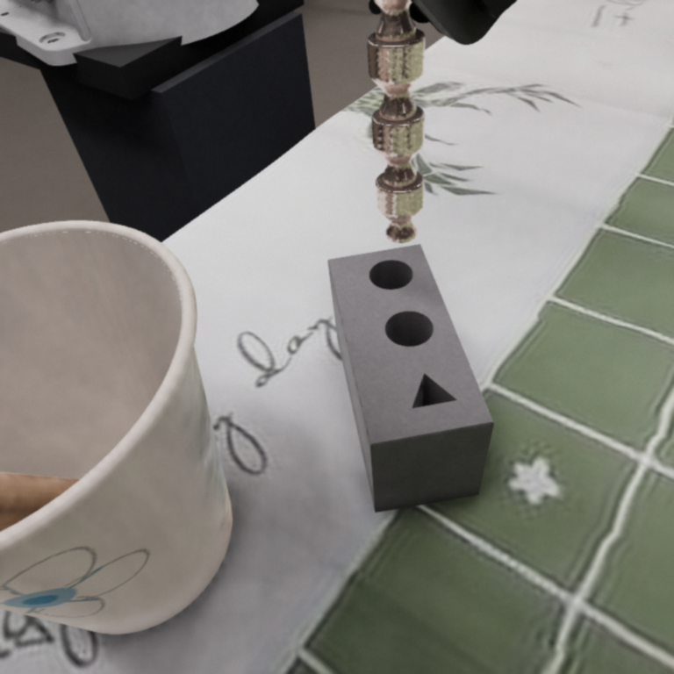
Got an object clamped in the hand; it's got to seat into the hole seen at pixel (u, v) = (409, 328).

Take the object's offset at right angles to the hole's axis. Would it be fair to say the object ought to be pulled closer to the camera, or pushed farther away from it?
pulled

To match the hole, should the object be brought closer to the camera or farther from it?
Closer

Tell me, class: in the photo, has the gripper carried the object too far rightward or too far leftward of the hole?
It has carried it too far leftward.

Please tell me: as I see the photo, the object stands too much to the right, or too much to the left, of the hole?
Too much to the left

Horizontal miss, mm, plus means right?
-2.2 mm

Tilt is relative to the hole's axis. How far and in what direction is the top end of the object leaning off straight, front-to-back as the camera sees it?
4.0° away from the camera

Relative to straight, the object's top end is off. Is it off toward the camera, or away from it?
away

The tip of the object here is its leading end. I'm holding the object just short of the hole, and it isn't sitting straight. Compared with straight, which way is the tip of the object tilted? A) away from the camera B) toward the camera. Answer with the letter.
B
